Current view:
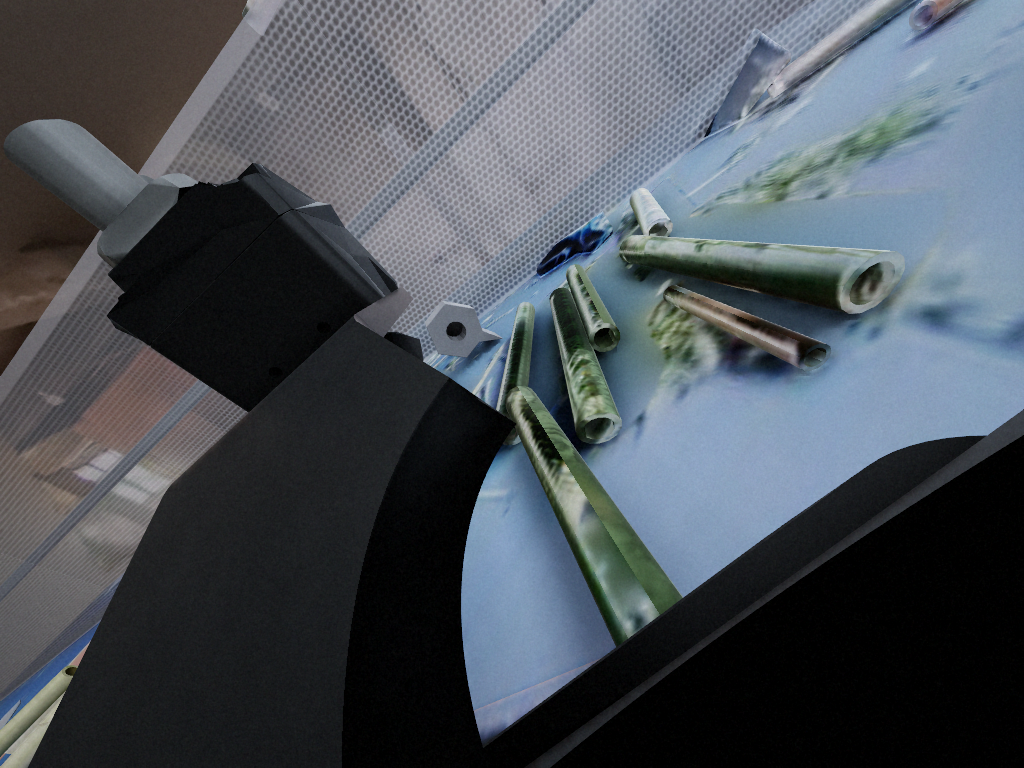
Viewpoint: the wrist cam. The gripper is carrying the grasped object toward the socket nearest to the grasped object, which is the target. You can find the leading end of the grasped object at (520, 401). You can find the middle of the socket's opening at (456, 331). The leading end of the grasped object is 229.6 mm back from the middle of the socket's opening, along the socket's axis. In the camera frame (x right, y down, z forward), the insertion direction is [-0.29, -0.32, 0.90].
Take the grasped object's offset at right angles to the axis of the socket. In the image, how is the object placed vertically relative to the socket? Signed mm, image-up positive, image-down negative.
-15.1 mm
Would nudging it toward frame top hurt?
No
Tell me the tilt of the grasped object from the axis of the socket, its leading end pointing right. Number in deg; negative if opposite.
4
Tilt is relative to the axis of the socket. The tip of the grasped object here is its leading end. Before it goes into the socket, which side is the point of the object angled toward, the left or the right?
It's angled toward the right.
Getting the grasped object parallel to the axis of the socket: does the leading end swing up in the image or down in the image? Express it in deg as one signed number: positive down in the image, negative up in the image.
3
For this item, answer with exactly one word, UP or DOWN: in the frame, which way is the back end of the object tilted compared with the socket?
DOWN
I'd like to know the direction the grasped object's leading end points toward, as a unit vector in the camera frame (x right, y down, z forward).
[-0.22, -0.37, 0.90]
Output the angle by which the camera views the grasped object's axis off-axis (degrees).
29°
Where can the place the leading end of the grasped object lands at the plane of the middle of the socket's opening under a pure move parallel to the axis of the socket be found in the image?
(469, 341)
